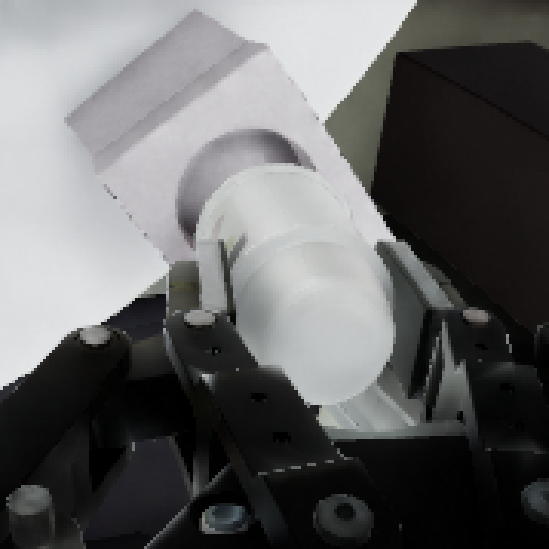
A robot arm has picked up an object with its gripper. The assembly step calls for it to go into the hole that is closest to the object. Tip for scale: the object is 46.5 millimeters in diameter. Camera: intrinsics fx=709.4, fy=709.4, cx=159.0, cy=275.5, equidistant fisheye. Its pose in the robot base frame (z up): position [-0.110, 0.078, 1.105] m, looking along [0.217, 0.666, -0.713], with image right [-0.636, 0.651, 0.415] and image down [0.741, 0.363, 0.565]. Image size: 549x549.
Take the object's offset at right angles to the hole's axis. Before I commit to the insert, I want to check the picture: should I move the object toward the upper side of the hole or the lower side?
Move it toward the upper side in the picture.
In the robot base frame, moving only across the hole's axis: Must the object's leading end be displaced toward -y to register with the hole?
Yes
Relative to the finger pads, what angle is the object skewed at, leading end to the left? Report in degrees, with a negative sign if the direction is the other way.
0
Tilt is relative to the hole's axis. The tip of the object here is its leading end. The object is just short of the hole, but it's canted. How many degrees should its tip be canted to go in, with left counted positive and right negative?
+6°
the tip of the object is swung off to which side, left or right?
right
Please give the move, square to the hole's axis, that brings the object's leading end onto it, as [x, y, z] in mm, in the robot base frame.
[-2.6, -3.8, -1.7]
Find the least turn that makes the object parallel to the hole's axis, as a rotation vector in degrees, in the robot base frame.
[-6, -3, -1]
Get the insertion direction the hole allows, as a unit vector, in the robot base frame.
[0.00, 0.41, -0.91]
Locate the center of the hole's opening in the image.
(250, 202)
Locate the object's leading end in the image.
(275, 242)
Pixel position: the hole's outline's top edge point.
(252, 127)
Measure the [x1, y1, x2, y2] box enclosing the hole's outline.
[176, 128, 321, 272]
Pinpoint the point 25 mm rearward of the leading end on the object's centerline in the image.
(290, 271)
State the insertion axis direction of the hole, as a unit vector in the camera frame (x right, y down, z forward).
[-0.11, -0.37, 0.92]
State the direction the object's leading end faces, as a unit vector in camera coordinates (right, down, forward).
[0.00, -0.34, 0.94]
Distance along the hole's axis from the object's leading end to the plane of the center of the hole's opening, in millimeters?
Hard to tell from this far: about 10 to 33 mm. A closer look would settle it.
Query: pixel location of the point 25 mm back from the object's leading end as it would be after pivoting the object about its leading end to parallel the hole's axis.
(301, 273)
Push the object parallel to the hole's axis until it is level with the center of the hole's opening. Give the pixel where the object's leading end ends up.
(254, 215)
